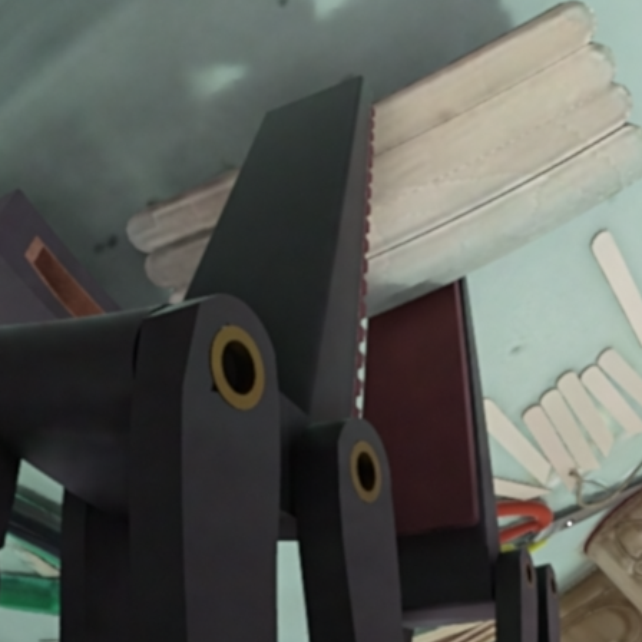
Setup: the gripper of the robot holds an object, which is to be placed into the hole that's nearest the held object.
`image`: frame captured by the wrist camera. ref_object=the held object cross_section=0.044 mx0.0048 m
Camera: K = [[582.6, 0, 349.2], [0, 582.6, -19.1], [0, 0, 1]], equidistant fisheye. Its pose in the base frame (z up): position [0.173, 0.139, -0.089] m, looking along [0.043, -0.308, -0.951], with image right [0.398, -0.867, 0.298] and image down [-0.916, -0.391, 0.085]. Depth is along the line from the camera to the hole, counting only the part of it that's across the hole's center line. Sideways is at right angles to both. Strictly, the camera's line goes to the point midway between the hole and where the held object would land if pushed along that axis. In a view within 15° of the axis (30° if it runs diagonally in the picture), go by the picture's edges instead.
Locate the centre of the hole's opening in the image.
(104, 329)
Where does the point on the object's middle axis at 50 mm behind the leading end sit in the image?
(356, 222)
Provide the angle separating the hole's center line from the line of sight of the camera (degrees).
52°
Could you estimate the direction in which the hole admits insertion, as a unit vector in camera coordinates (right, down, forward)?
[-0.88, 0.47, 0.02]
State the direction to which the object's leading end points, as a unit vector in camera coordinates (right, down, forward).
[-0.89, 0.46, 0.04]
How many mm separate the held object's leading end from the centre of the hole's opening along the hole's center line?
11.7 mm
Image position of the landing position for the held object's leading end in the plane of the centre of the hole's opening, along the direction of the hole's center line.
(129, 310)
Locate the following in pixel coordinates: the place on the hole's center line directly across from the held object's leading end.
(143, 317)
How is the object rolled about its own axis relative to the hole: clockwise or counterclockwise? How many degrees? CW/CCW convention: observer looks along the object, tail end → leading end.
Clockwise, 17°
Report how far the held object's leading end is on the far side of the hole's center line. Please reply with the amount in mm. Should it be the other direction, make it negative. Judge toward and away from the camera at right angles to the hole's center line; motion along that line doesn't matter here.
12.7
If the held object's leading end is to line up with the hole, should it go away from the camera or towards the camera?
Towards
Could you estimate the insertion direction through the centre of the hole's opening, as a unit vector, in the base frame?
[-0.78, 0.57, -0.24]
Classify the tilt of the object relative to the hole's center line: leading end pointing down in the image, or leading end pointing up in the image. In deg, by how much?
Up, 1°
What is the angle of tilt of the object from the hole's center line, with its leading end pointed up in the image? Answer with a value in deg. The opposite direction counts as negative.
1
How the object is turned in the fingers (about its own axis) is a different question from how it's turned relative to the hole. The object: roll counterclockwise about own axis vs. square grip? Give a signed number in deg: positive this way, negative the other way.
-20
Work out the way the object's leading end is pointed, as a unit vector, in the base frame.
[-0.77, 0.58, -0.26]
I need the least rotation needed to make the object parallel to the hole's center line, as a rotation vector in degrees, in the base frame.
[0, 1, 1]
